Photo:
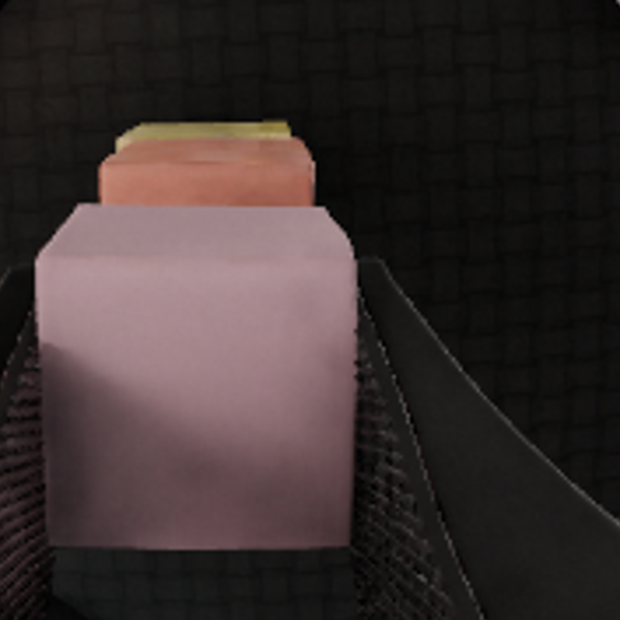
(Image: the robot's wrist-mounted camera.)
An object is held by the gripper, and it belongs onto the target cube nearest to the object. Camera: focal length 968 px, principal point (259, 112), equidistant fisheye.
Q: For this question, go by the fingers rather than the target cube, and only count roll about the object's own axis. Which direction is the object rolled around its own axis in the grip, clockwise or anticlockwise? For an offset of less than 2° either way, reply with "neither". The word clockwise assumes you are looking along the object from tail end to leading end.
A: neither

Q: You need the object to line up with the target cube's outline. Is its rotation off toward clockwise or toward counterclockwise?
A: It's off toward clockwise.

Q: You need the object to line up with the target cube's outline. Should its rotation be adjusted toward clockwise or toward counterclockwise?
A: It should be adjusted toward counterclockwise.

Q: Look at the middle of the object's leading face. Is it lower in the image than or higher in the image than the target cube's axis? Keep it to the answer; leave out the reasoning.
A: Lower

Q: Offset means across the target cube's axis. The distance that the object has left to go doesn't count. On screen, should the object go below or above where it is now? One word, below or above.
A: above

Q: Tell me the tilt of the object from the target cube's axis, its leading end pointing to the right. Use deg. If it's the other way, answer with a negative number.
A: -4

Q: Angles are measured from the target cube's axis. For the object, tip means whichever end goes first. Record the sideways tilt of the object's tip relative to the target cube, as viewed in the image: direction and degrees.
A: Left, 4°

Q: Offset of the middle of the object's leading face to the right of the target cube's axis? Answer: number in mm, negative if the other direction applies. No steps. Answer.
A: 0.5

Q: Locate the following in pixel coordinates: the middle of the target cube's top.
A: (207, 267)

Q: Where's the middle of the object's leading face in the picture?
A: (200, 324)

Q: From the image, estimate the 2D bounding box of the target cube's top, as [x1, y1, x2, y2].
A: [97, 158, 315, 368]

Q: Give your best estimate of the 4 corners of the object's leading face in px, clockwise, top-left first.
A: (76, 203), (326, 205), (319, 435), (82, 434)

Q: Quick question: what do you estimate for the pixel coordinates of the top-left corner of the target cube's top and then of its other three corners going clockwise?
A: (97, 162), (312, 158), (315, 366), (107, 368)

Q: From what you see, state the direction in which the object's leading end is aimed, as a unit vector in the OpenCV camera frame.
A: [-0.05, -0.07, 1.00]

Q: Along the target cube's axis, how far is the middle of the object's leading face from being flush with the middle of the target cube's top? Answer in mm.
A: Unclear from nearly end-on: about 14 to 31 mm. A side view would help.

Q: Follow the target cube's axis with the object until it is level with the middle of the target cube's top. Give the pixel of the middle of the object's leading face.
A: (210, 284)

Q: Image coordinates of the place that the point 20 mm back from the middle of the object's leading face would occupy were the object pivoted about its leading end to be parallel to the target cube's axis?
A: (189, 372)

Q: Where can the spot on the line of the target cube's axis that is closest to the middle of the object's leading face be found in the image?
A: (196, 305)
